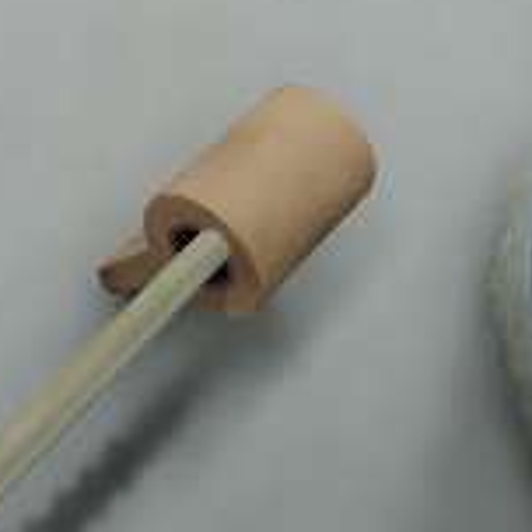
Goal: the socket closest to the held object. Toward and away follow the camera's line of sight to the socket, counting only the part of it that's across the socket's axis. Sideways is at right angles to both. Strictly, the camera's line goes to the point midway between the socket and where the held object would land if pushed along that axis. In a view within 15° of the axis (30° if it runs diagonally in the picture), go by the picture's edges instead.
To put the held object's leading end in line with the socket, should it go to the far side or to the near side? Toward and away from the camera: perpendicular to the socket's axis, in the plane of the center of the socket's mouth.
far side
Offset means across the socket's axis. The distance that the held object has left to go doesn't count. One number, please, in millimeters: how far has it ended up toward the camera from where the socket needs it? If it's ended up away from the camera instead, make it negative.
+7.1 mm
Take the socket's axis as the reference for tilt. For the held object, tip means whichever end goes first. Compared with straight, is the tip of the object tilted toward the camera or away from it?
The tip is tilted 4.0° toward the camera.
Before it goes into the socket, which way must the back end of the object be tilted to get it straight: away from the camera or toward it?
The back end must be tilted 4.0° toward the camera.
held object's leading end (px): (218,240)
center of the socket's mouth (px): (200,256)
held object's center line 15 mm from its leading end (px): (131,331)
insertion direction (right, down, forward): [0.65, -0.45, 0.62]
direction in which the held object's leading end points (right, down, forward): [0.65, -0.51, 0.57]
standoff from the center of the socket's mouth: 1.3 mm
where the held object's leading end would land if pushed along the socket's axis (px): (225,233)
